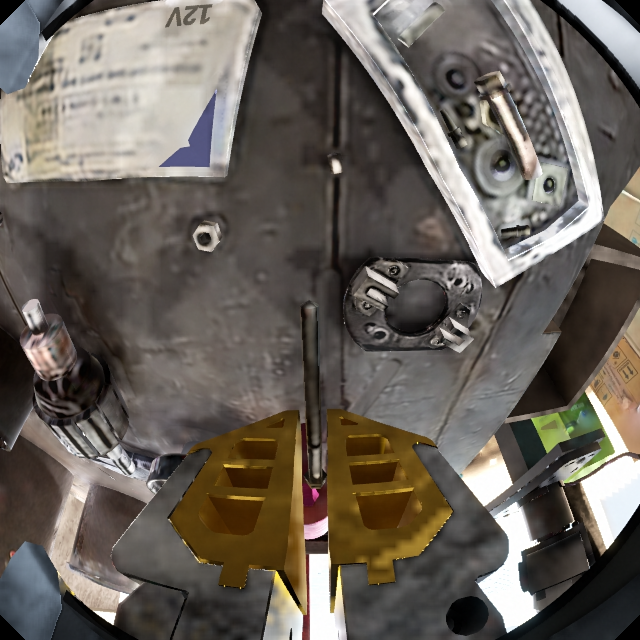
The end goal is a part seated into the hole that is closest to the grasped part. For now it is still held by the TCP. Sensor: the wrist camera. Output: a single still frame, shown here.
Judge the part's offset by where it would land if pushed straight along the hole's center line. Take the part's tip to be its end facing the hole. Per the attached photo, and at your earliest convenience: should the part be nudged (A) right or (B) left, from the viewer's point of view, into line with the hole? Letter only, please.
B
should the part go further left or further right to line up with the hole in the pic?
further left
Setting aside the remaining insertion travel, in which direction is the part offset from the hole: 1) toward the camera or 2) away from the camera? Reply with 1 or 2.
2
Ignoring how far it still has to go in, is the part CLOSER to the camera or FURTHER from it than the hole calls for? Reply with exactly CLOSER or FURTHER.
FURTHER
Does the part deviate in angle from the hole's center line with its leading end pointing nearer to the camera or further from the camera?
nearer
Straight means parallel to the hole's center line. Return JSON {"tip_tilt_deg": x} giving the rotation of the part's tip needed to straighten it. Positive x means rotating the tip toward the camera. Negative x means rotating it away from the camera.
{"tip_tilt_deg": -16}
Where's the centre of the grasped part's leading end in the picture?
(315, 482)
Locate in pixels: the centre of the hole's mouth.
(305, 494)
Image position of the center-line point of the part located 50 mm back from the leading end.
(311, 372)
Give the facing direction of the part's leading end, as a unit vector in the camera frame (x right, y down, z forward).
[0.02, 0.93, 0.37]
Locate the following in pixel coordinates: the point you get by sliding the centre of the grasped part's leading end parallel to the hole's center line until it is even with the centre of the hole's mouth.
(316, 491)
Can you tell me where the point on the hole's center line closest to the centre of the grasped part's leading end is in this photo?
(304, 486)
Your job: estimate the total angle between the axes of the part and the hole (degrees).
16°
